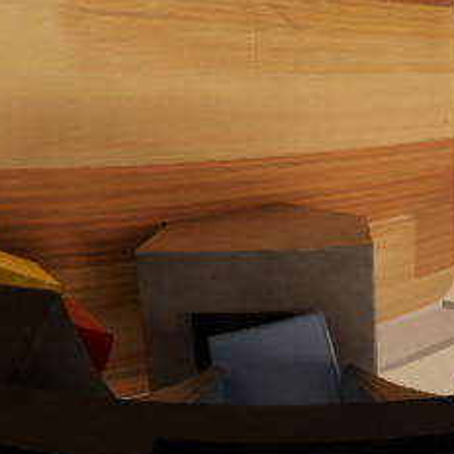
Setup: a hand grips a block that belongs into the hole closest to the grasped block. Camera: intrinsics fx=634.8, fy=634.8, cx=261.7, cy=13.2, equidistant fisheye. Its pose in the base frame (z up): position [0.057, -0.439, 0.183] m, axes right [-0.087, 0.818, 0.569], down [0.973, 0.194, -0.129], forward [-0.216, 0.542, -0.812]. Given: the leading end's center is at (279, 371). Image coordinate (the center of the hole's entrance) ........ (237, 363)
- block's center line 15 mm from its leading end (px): (277, 397)
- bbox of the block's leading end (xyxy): [207, 309, 349, 426]
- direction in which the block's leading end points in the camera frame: [0.05, 0.11, 0.99]
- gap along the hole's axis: 0.30 cm
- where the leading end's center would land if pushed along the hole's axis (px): (280, 366)
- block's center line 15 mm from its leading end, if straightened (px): (274, 397)

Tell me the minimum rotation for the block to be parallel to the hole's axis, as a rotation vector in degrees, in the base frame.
[3, 0, 0]

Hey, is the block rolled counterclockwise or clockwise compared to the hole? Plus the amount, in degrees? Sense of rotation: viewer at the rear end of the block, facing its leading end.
counterclockwise, 12°

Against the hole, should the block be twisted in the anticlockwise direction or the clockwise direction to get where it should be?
clockwise

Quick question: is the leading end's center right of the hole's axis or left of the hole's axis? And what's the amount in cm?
right, 1.10 cm

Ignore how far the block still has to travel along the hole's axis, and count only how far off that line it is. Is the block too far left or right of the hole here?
right

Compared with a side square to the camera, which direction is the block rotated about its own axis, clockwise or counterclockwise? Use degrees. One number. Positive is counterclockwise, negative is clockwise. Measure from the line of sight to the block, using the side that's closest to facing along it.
+19

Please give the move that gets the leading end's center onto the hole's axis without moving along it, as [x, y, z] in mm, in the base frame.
[0.6, -8.5, -7.4]

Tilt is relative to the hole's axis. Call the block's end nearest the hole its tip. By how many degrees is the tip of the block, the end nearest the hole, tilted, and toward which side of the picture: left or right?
3° to the left

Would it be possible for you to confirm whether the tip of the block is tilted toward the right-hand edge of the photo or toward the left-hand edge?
It is tilted toward the left-hand edge.

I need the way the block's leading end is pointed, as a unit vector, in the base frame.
[-0.11, 0.60, -0.79]
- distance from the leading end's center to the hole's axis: 1.13 cm
